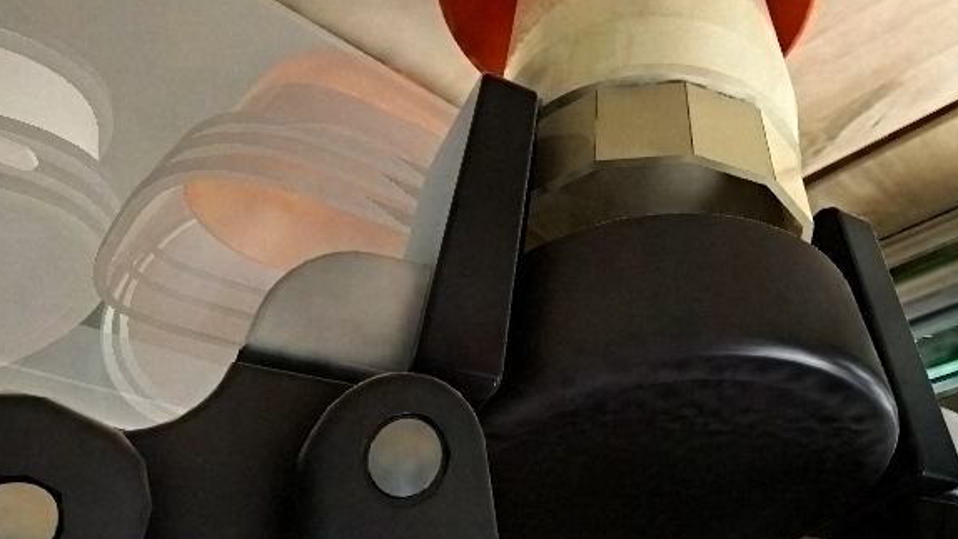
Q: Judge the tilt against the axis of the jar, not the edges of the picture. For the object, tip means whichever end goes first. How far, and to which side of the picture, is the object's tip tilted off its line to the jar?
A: 3° to the left

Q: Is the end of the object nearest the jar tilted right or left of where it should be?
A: left

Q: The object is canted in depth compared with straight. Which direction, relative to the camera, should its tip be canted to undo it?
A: Toward the camera

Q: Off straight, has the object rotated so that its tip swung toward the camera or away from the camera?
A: Away from the camera

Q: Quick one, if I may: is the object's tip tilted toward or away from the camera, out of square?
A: Away
